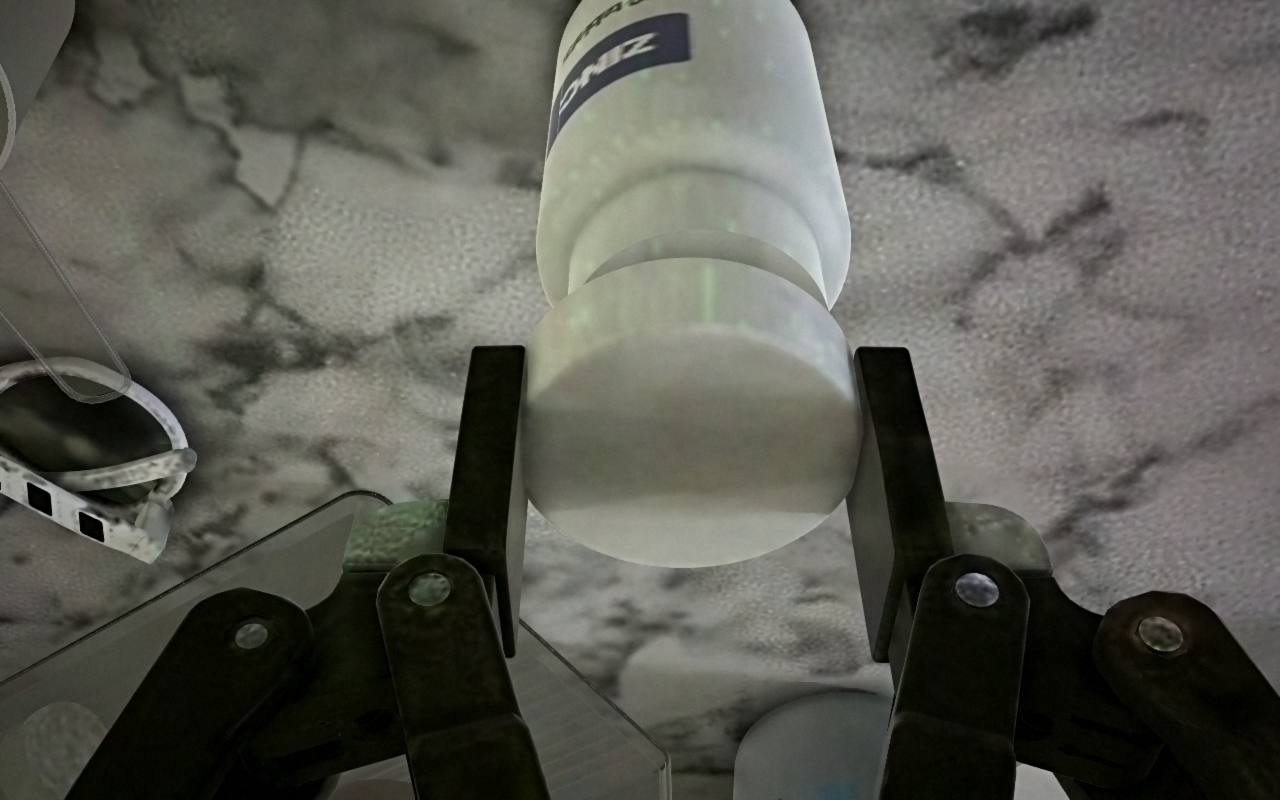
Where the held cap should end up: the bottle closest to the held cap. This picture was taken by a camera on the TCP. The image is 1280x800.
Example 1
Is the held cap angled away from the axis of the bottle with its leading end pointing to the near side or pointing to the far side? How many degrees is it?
near side, 4.3°
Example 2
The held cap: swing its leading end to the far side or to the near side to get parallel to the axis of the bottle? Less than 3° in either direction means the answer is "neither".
far side
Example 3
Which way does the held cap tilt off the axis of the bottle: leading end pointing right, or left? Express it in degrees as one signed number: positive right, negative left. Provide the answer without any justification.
0.0
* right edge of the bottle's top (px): (832, 335)
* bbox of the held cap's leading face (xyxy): [516, 255, 853, 502]
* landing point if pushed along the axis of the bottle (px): (682, 312)
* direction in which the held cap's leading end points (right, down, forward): [-0.01, -0.69, 0.72]
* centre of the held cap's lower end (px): (685, 389)
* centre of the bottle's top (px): (698, 342)
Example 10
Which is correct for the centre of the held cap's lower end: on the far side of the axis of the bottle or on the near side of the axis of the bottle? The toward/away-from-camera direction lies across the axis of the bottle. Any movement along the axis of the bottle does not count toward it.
near side
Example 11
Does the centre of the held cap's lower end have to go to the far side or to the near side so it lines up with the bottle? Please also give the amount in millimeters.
far side, 6 mm
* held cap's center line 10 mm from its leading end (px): (687, 440)
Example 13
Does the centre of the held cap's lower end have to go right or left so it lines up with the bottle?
right
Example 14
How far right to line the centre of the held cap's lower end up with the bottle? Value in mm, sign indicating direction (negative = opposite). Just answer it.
2
